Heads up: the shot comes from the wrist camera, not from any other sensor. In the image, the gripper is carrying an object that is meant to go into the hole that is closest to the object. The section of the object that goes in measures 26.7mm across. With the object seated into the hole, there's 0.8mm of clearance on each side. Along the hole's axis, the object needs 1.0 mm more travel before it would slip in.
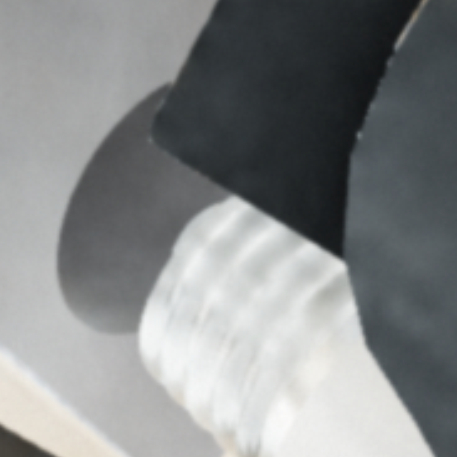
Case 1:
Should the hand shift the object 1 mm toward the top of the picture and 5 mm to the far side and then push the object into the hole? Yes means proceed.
No. That move goes the wrong way. Swing the object's tail end 6° toward the top of the picture, pivoting on its leading end. Shift the object 1 mm toward the top of the picture and 5 mm to the near side. Then push it straight in.

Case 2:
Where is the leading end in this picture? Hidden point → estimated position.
(199, 233)

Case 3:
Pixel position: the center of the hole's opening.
(173, 207)

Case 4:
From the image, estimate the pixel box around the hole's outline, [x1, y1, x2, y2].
[57, 69, 277, 334]

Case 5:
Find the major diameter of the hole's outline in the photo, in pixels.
297

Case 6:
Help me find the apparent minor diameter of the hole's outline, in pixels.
175

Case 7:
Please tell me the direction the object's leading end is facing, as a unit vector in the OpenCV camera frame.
[-0.65, -0.63, 0.43]

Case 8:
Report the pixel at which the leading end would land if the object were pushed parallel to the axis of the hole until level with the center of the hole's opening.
(192, 228)

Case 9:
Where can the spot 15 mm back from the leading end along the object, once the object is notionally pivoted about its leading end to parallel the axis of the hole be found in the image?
(309, 310)

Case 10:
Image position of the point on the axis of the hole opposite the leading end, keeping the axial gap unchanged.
(180, 212)
